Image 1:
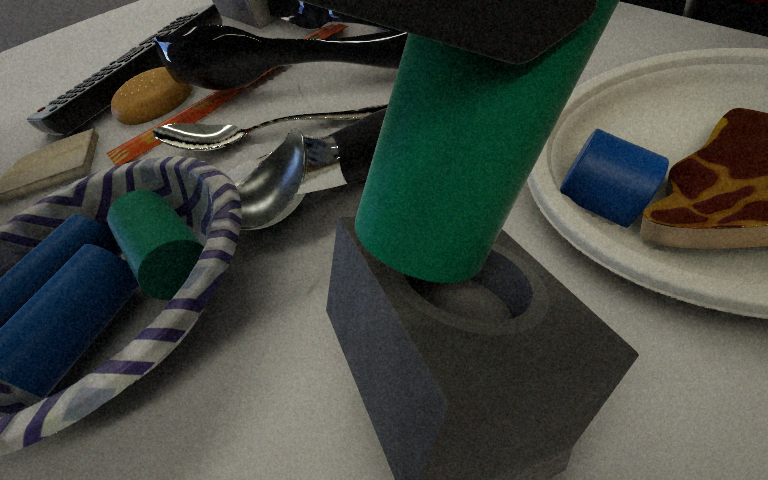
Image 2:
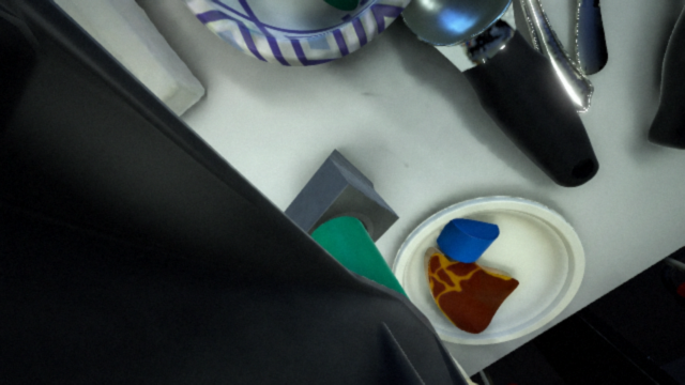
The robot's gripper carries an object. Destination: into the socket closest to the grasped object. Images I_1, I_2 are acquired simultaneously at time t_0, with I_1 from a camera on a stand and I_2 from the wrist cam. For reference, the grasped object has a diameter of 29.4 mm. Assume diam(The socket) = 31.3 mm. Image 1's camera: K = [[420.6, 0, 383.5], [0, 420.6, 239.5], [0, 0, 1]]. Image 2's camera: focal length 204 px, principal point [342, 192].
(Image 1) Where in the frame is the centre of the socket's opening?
[466, 274]
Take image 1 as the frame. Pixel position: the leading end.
[419, 239]
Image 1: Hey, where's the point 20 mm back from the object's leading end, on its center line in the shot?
[451, 157]
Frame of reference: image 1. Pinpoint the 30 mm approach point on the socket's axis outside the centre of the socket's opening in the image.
[508, 154]
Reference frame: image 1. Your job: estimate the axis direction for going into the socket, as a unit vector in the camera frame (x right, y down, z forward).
[-0.17, 0.83, 0.53]
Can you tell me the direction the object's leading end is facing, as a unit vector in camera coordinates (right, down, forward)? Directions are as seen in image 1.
[-0.27, 0.80, 0.53]
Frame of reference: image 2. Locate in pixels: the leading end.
[336, 237]
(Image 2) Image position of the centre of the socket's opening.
[342, 239]
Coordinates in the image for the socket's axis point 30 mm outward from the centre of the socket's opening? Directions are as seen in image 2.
[365, 285]
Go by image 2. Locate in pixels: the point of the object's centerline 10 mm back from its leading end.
[343, 254]
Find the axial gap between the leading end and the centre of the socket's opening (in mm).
8 mm
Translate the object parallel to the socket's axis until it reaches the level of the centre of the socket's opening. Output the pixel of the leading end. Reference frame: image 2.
[331, 227]
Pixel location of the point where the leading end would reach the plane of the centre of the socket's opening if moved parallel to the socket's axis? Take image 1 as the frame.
[411, 269]
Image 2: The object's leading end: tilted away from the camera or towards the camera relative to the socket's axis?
towards
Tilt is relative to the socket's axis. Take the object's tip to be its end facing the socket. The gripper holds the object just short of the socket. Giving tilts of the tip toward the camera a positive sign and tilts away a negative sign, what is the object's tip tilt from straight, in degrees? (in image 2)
+6°
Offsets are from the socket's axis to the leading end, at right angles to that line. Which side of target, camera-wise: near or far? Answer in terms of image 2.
Near.
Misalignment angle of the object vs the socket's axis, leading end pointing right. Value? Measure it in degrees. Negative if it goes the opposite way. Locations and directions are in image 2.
0
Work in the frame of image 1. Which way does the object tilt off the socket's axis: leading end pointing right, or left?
left
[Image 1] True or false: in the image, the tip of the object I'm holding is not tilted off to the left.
False
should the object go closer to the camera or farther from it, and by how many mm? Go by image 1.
farther from the camera, 5 mm
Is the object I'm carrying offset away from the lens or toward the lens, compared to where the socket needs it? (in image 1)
It's offset toward the lens.
